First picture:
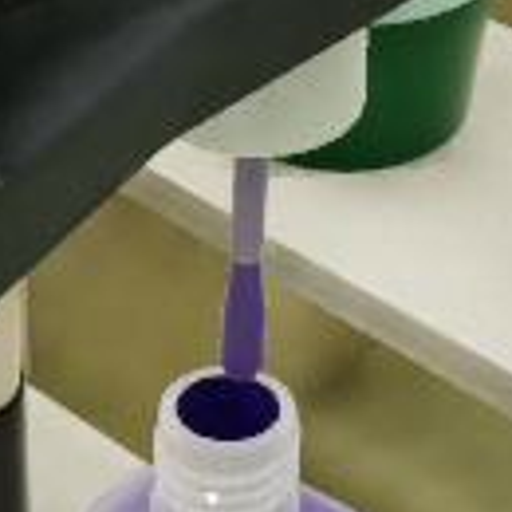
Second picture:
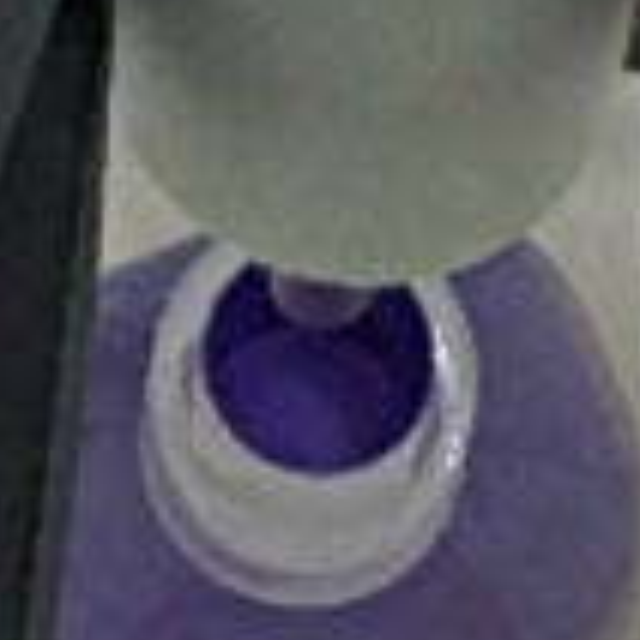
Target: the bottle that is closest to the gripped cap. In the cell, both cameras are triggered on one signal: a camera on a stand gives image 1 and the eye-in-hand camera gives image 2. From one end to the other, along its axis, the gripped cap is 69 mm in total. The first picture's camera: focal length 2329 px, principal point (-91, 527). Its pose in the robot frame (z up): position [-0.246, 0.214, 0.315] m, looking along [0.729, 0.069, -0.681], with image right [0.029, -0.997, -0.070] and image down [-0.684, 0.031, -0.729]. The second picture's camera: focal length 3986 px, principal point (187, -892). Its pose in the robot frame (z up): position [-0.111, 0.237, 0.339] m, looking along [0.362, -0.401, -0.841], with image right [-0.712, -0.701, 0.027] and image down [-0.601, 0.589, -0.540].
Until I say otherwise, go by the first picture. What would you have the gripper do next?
It's lined up and straight, so push it straight in.
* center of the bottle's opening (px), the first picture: (227, 406)
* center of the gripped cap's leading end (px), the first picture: (241, 372)
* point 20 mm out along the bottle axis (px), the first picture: (233, 221)
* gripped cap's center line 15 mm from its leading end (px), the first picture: (247, 231)
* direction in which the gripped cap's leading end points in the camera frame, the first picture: [0.06, 0.74, 0.67]
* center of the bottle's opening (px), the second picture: (319, 354)
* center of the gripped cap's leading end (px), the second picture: (319, 290)
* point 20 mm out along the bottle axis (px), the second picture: (350, 199)
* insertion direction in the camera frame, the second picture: [-0.03, 0.54, 0.84]
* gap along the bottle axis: 2.8 mm
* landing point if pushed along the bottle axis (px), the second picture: (315, 309)
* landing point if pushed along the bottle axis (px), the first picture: (240, 396)

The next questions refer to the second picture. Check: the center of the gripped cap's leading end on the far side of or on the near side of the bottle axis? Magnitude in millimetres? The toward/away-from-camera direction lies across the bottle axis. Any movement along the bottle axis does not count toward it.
1.7 mm to the far side

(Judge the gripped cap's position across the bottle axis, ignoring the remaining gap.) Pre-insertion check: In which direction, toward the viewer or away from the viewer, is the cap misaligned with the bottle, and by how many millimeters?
Away from the viewer, 1.7 mm
